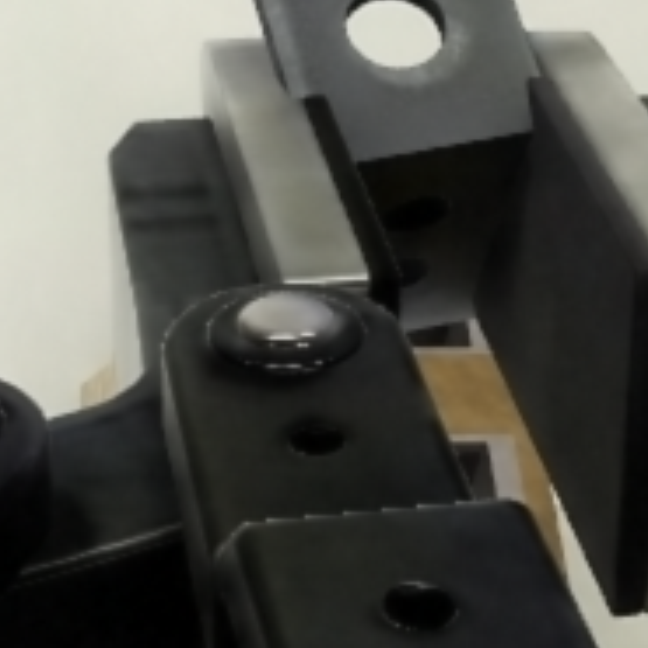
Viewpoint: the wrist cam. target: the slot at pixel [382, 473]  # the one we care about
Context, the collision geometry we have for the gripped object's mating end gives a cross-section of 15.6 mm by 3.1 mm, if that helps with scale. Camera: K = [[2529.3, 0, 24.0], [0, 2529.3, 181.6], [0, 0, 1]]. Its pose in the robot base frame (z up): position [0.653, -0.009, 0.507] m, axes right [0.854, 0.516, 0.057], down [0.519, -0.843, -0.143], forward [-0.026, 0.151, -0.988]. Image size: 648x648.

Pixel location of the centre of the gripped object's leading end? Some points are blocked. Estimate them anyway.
[373, 317]
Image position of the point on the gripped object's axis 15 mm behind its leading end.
[403, 216]
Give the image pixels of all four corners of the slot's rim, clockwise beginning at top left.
[268, 444], [487, 441], [497, 501], [274, 505]
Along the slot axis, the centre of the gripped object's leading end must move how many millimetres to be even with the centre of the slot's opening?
29.7 mm
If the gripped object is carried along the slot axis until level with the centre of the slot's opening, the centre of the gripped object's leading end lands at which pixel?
[314, 519]
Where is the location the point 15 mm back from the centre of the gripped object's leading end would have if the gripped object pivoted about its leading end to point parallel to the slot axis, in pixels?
[409, 193]
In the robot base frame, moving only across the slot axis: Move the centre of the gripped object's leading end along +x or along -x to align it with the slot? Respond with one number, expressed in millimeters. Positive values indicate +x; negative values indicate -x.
3.1
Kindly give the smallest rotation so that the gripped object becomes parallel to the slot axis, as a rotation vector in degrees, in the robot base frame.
[-7, -2, -1]
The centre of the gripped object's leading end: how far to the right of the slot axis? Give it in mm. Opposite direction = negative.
-4.0
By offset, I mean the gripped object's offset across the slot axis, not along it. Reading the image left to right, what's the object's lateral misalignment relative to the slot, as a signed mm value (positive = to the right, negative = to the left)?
-4.0 mm
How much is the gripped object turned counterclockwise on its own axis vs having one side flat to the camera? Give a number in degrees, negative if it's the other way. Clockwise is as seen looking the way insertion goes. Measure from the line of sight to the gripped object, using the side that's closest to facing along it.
30
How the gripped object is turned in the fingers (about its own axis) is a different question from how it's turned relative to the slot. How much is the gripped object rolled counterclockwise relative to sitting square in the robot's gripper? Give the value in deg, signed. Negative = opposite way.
8
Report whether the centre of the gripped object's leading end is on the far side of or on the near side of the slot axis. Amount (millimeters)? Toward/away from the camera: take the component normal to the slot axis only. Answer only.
6.0 mm to the near side
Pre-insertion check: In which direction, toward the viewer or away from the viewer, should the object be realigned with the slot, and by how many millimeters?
Away from the viewer, 6.0 mm
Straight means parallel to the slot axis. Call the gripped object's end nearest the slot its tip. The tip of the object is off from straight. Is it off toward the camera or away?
away
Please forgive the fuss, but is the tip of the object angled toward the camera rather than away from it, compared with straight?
No
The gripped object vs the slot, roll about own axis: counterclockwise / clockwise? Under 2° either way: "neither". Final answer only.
Counterclockwise
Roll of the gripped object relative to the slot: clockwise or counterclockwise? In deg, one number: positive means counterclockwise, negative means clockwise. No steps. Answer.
9
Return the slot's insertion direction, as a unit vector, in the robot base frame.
[0.24, -0.39, -0.89]
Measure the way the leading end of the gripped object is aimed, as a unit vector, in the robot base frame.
[0.22, -0.28, -0.93]
